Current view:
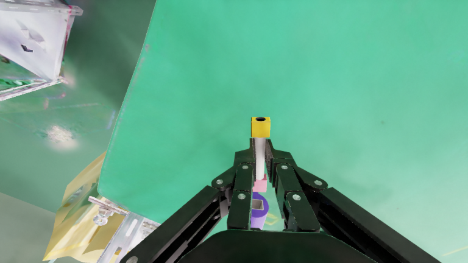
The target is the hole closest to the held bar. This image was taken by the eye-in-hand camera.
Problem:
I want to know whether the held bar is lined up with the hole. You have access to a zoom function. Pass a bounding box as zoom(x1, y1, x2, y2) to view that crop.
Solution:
zoom(200, 130, 300, 230)
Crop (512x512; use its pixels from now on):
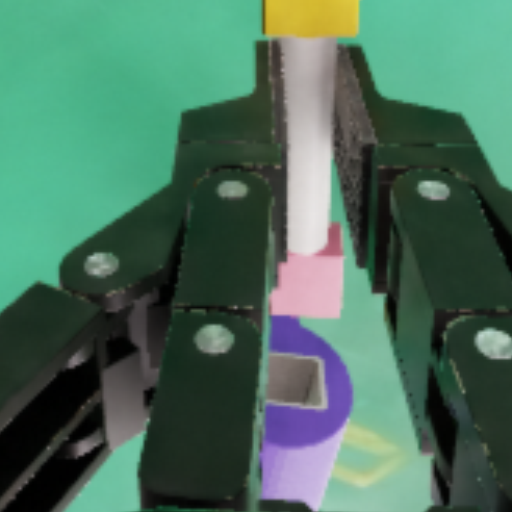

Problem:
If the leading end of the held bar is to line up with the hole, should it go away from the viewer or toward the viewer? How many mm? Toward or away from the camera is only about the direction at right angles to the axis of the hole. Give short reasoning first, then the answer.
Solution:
Leading end at [300, 299], hole at [280, 378]
Gap along the axis ≈ 29.1 mm
Pushed straight in, it lands at [278, 386]
Its miss has a component of 8.4 px toward the viewer
Scale that way ≈ 3.68 px/mm
Offset = 8.4 / 3.68 = 2.3 mm
Answer: away, 2.3 mm

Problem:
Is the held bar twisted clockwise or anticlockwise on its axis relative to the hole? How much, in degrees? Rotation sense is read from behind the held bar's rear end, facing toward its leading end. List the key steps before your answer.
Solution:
Across its leading end, its midline runs from [262, 297] to [339, 301]
Matched to the hole, that would run from [262, 298] to [338, 299]
So it's rolled about 3° clockwise
Answer: clockwise, 3 deg

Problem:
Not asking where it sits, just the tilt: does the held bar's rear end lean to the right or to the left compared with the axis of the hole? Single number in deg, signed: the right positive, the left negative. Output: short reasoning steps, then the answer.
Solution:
Leading end at [300, 299]
50 mm back along its center line: [306, 107]
If it were straight, that would be at [348, 112]
The difference has a component of 41.9 px to the left
At about 5.56 px/mm, that's 41.9 / 5.56 = 7.5 mm
Its rear end leans asin(7.5 / 50) = 9° that way, so its leading end points to the right
Answer: -9

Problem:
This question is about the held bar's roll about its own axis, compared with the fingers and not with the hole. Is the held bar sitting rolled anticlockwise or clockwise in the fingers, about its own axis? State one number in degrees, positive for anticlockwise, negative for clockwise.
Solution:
-2

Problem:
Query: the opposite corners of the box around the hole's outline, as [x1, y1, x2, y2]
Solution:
[241, 351, 322, 406]

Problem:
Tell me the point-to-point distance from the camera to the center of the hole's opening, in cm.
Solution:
22.3 cm

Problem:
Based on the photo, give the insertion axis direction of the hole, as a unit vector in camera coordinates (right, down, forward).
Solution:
[-0.10, 0.85, 0.51]

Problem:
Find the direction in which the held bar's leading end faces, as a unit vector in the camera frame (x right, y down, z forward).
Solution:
[0.05, 0.87, 0.49]

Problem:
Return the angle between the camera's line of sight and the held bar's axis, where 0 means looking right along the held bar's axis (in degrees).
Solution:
42 deg

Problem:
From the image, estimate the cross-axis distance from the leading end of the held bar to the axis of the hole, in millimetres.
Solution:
2.3 mm
